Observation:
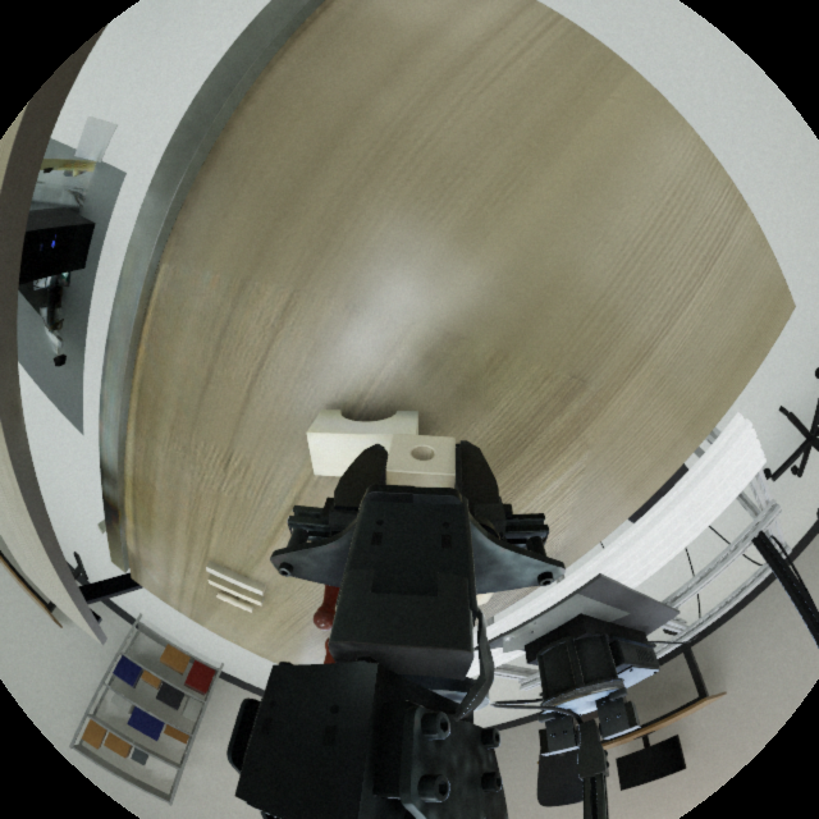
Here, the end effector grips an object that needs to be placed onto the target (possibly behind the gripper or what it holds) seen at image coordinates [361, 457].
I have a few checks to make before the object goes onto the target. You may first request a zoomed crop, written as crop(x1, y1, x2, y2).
crop(160, 250, 550, 640)
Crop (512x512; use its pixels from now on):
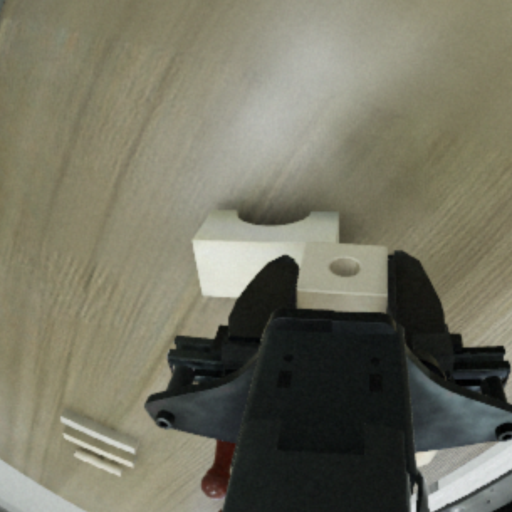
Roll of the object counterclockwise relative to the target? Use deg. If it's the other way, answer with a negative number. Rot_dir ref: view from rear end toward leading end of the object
-3
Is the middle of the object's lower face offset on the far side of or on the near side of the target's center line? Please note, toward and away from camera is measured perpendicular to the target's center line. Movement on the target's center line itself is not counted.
near side
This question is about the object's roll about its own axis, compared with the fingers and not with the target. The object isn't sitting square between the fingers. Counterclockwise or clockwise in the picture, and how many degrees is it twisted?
Clockwise, 3°
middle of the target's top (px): (264, 272)
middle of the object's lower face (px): (344, 273)
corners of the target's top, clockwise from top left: (191, 239), (336, 244), (336, 302), (202, 296)
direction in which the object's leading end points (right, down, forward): [0.07, -0.48, 0.87]
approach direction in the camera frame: [0.07, -0.43, 0.90]
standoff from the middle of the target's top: 11 mm
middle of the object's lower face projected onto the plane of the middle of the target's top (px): (345, 257)
